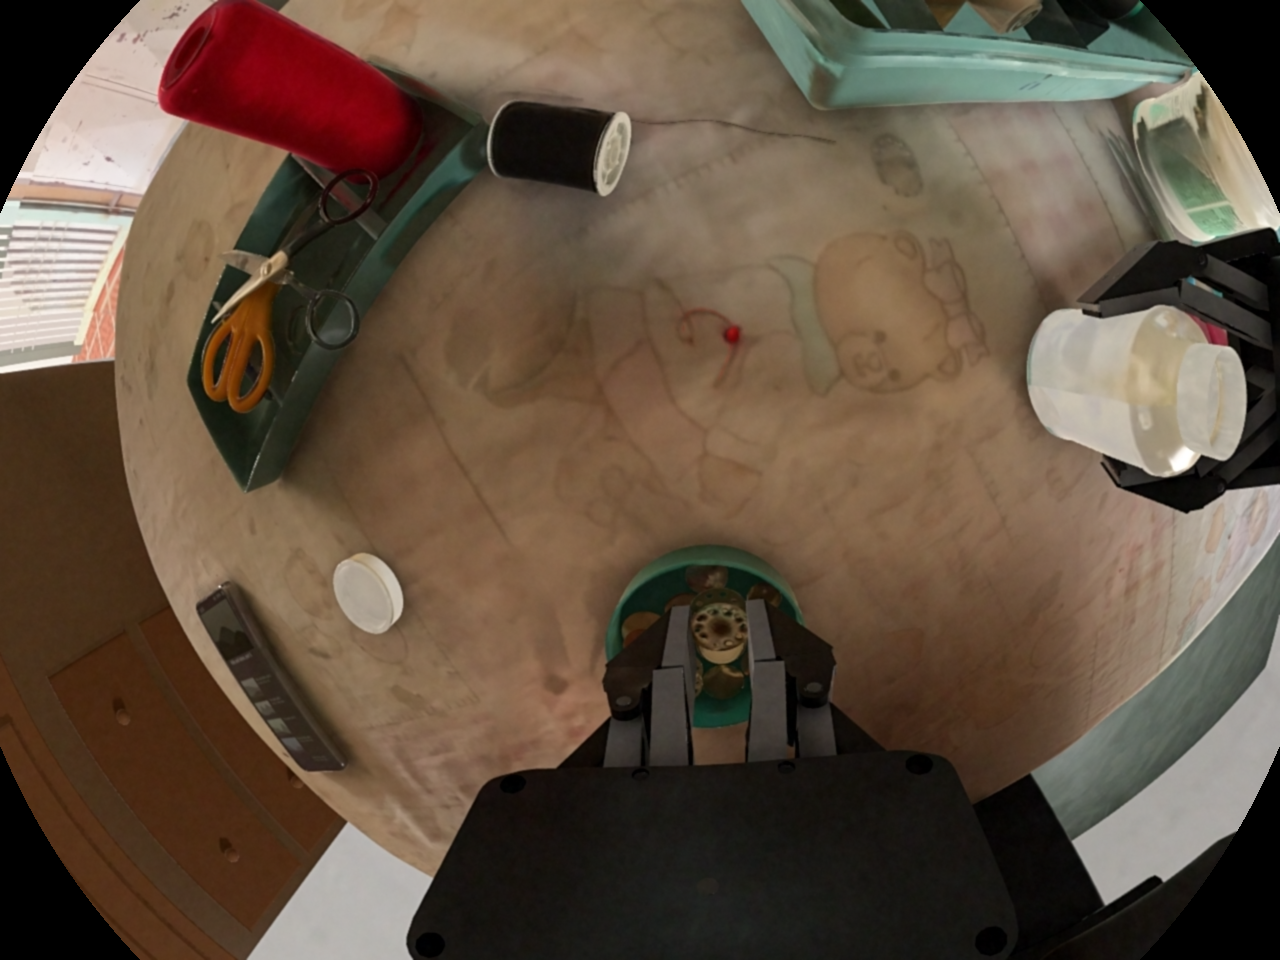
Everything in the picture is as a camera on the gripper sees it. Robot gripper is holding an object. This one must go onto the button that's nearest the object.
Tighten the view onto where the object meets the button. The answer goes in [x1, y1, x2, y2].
[650, 520, 790, 660]
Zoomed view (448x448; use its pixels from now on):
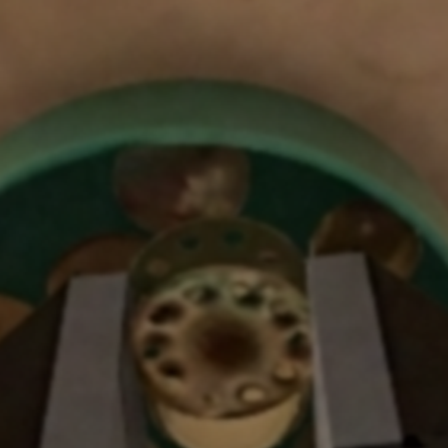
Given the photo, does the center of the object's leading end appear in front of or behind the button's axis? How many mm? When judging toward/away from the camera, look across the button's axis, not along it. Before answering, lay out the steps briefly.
Leading end at [218, 291], button at [181, 181]
Gap along the axis ≈ 29.9 mm
Pushed straight on, it lands at [215, 177]
Its miss has a component of 3.6 px toward the viewer
Scale that way ≈ 6.96 px/mm
Offset = 3.6 / 6.96 = 0.5 mm
Answer: 0.5 mm in front
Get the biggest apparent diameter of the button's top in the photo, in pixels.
137
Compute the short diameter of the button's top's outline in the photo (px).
123
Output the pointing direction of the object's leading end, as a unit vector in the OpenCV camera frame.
[0.12, -0.33, 0.94]
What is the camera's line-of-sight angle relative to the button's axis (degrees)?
25
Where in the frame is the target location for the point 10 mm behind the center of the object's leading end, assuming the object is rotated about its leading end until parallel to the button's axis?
[219, 337]
